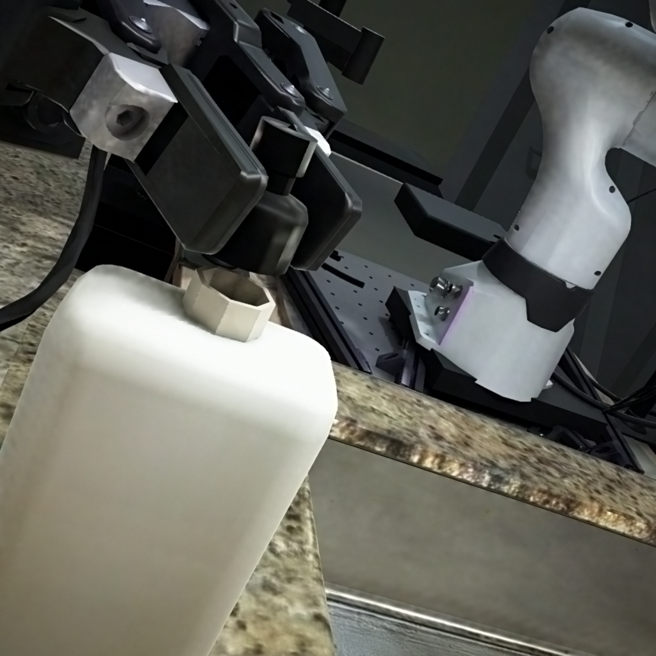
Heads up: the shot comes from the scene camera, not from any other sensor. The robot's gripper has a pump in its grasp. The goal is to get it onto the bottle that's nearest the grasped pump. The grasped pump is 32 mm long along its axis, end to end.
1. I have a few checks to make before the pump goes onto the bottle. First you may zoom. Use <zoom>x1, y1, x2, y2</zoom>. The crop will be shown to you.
<zoom>130, 120, 410, 400</zoom>
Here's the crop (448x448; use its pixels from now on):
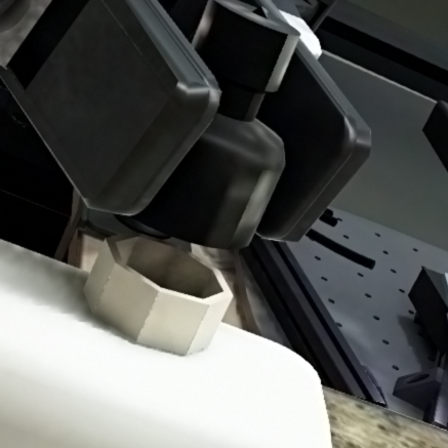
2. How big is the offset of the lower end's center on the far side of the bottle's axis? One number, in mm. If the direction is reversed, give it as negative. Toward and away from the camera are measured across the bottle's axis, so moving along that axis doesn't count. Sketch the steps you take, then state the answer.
Lower end at (173, 213), bottle at (169, 267)
Gap along the axis ≈ 7.1 mm
Pushed straight on, it lands at (154, 256)
Its miss has a component of 3.3 px away from the camera
Scale that way ≈ 2.51 px/mm
Offset = 3.3 / 2.51 = 1.3 mm
Answer: +1.3
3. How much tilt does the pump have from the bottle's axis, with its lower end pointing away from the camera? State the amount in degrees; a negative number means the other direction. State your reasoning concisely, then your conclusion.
Lower end at (173, 213)
30 mm back along its center line: (256, 17)
If it were straight, that would be at (261, 20)
The difference has a component of 0.6 px away from the camera
At about 1.3 px/mm, that's 0.6 / 1.3 = 0.5 mm
Its tail end leans asin(0.5 / 30) = 1° that way, so its lower end points toward the camera
Answer: -1
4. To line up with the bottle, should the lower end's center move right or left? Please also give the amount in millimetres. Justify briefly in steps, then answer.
Lower end at (173, 213), bottle at (169, 267)
Gap along the axis ≈ 7.1 mm
Pushed straight on, it lands at (154, 256)
Its miss has a component of 18.3 px left
Scale that way ≈ 7.03 px/mm
Offset = 18.3 / 7.03 = 2.6 mm
Answer: Right, 2.6 mm
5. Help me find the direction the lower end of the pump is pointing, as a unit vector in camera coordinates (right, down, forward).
[-0.41, 0.85, 0.35]
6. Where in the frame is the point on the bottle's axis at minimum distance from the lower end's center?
(189, 224)
